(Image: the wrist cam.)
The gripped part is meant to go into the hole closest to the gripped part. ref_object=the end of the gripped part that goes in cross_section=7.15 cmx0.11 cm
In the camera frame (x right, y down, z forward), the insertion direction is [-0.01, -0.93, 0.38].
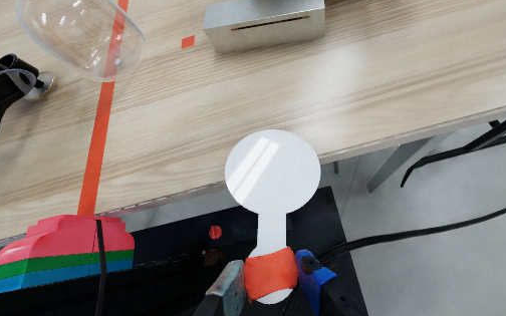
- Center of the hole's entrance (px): (269, 23)
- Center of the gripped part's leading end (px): (274, 129)
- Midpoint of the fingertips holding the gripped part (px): (269, 249)
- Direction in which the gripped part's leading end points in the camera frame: [-0.01, -0.84, 0.54]
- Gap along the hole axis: 130.6 mm
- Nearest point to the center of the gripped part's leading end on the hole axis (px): (265, 130)
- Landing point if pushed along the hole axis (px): (276, 22)
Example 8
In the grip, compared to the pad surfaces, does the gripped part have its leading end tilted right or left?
Right
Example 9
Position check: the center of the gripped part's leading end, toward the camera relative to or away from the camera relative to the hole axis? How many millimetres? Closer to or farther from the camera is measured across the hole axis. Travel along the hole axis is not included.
Toward, 2.0 mm
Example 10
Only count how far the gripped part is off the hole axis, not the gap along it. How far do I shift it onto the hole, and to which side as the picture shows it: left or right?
7.6 mm to the left
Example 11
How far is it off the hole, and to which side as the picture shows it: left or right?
7.6 mm to the right
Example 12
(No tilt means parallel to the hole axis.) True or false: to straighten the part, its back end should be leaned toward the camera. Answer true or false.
false
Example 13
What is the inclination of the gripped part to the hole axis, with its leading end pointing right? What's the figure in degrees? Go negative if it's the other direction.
0
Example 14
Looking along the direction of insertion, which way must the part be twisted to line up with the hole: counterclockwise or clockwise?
counterclockwise
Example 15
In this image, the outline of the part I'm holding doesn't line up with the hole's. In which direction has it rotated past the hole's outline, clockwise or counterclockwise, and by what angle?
Clockwise, 13°.
